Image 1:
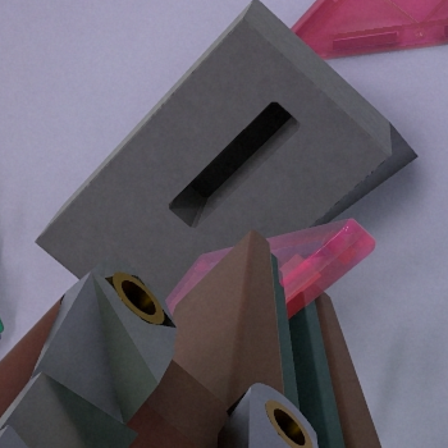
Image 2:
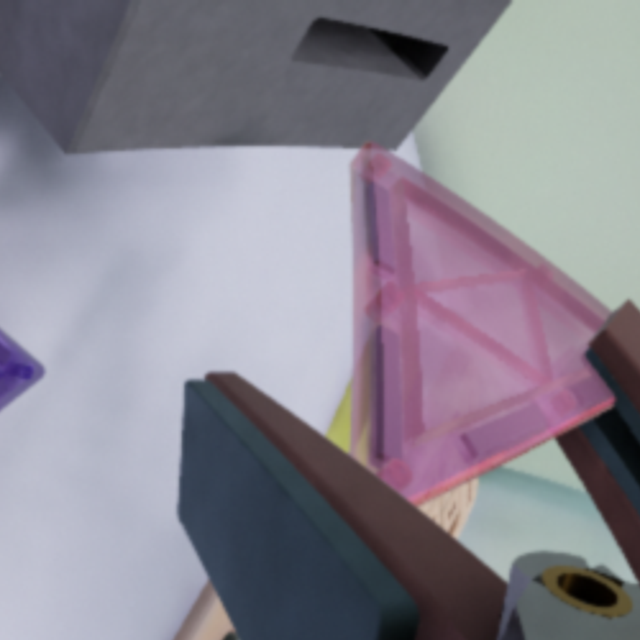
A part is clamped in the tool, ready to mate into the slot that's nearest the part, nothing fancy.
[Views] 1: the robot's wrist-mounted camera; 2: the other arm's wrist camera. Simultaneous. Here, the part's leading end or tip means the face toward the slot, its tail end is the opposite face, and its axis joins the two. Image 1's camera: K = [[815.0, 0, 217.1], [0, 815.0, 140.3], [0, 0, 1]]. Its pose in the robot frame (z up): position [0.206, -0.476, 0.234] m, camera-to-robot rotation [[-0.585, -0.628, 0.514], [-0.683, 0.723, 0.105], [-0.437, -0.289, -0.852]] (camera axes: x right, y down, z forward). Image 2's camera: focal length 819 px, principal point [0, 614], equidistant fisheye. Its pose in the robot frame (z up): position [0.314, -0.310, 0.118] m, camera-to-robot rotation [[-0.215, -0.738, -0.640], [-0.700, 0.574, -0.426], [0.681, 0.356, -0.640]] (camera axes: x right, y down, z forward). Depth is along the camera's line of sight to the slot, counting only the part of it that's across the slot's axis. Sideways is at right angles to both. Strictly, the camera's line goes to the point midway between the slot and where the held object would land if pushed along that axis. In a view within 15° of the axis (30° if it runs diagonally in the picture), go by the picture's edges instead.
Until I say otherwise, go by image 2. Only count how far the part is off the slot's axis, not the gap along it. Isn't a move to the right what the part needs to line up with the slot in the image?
Yes

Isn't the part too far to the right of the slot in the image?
No

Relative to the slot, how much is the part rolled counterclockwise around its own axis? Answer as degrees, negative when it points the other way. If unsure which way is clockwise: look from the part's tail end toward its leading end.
-1

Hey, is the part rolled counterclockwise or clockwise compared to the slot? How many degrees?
clockwise, 1°
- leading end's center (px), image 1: [210, 262]
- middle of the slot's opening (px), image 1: [232, 167]
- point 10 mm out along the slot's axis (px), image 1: [225, 184]
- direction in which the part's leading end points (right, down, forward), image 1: [0.17, -0.35, 0.92]
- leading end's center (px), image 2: [359, 152]
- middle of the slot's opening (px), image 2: [377, 51]
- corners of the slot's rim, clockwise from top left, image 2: [315, 16], [450, 47], [424, 81], [288, 60]
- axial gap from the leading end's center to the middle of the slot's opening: 17 mm
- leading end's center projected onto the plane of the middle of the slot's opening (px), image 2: [296, 84]
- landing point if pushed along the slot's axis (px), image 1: [221, 229]

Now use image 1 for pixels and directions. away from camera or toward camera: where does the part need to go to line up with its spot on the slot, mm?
toward camera, 17 mm

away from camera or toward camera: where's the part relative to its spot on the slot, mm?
away from camera, 17 mm
